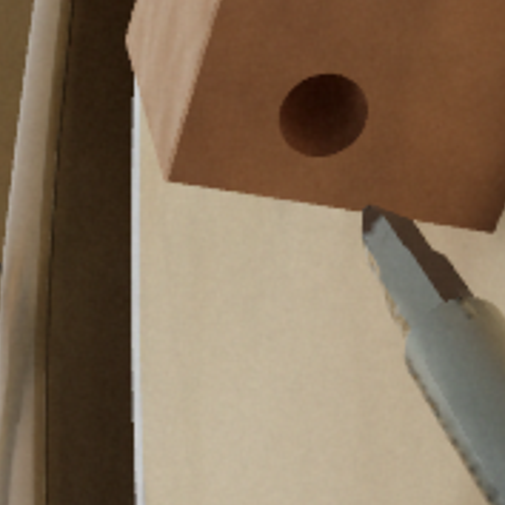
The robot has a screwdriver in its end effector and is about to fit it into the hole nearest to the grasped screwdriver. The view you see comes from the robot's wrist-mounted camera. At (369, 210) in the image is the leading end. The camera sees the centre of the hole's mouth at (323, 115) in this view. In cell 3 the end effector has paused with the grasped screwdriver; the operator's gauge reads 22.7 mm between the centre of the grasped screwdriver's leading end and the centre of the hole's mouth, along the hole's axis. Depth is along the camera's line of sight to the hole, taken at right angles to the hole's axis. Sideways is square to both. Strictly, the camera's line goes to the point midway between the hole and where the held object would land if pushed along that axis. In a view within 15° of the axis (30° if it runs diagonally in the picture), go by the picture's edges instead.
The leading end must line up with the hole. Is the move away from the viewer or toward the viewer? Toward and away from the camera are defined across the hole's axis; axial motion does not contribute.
Away
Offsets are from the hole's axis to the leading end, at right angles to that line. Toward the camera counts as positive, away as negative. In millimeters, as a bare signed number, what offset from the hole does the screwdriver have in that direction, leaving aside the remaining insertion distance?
1.6
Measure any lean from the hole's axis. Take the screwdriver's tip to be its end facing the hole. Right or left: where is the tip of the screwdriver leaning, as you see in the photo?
left
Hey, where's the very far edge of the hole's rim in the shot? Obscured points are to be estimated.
(342, 150)
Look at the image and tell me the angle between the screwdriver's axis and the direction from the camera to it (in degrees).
34°
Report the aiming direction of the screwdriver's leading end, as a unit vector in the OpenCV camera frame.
[-0.41, -0.53, 0.74]
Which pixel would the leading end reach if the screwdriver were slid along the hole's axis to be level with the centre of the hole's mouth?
(312, 106)
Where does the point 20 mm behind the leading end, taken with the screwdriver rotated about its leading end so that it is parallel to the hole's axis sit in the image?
(436, 332)
